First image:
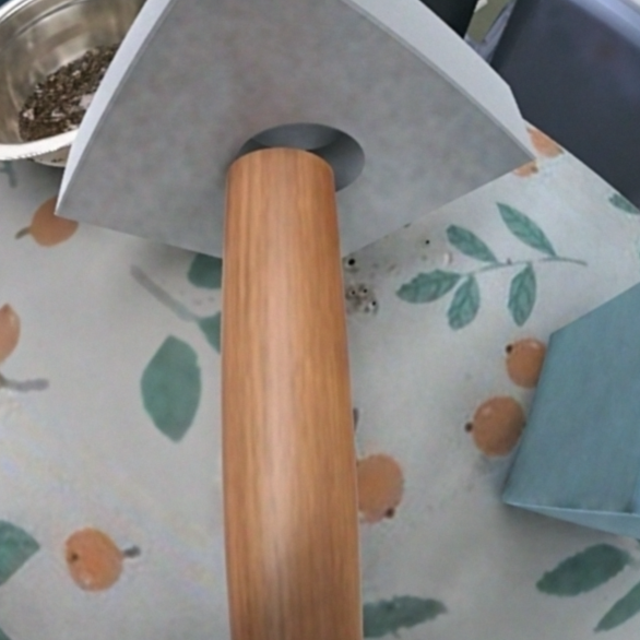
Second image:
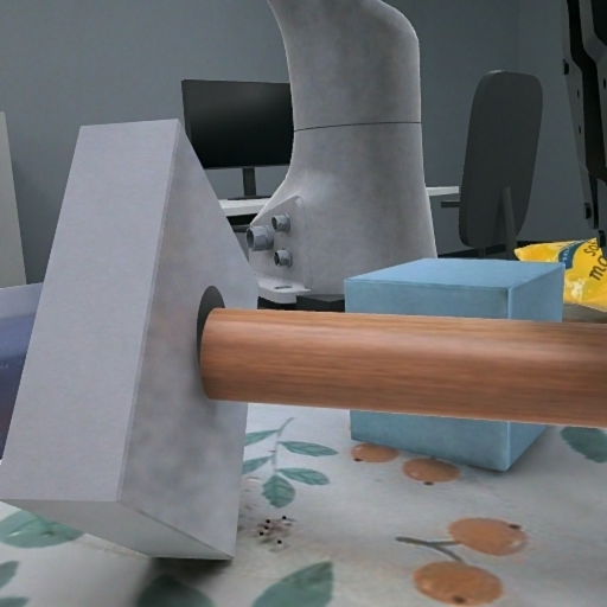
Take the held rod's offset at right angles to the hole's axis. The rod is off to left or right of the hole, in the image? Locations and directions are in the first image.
Left

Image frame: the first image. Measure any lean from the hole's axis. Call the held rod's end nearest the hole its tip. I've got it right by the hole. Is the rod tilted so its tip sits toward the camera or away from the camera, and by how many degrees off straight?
Tip toward the camera, 4°

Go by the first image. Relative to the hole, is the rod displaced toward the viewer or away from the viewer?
Away from the viewer

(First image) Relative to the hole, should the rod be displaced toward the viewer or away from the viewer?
Toward the viewer
